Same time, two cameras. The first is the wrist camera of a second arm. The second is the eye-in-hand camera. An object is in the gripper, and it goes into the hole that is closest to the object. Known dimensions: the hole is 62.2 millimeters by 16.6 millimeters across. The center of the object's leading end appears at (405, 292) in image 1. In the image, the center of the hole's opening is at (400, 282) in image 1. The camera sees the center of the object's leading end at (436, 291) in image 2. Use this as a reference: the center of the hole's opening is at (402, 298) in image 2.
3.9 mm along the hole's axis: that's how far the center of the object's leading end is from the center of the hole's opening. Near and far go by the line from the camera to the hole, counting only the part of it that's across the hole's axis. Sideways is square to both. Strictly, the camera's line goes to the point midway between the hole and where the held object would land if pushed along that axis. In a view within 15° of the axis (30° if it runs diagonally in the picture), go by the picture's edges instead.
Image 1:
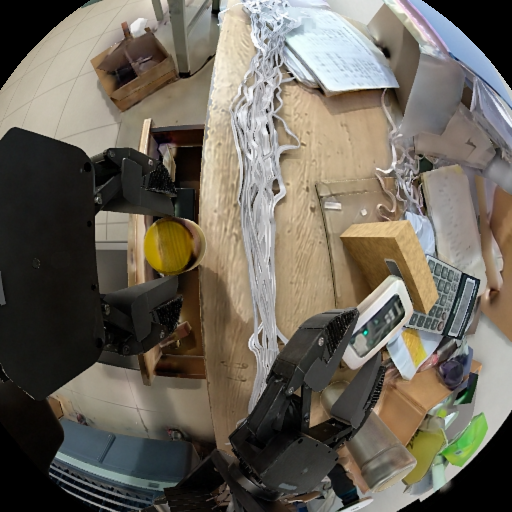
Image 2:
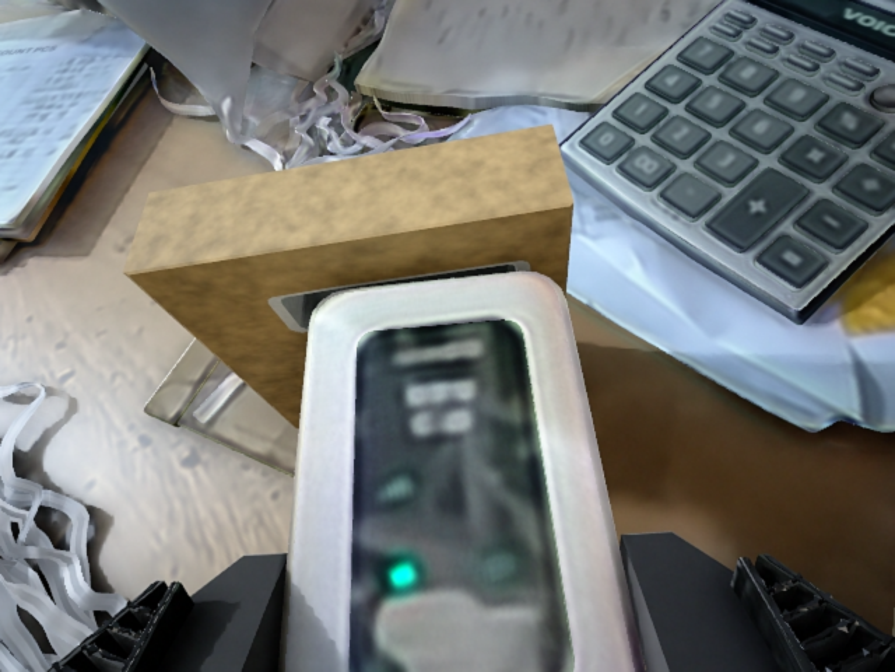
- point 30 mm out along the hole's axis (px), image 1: (383, 302)
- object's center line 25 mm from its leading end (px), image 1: (390, 308)
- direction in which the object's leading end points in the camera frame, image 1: [0.78, -0.62, 0.00]
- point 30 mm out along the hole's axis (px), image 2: (405, 402)
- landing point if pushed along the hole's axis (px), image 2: (435, 279)
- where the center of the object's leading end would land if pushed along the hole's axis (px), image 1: (407, 290)
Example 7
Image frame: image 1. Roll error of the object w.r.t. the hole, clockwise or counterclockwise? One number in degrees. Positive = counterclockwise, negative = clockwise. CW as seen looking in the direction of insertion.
-2
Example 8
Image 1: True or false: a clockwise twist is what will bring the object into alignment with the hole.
False
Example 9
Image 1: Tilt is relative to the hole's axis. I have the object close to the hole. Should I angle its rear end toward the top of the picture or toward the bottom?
Bottom
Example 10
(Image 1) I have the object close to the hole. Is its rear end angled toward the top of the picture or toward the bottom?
Top
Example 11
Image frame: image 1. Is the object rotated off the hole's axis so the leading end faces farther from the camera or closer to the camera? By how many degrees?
1 degree closer
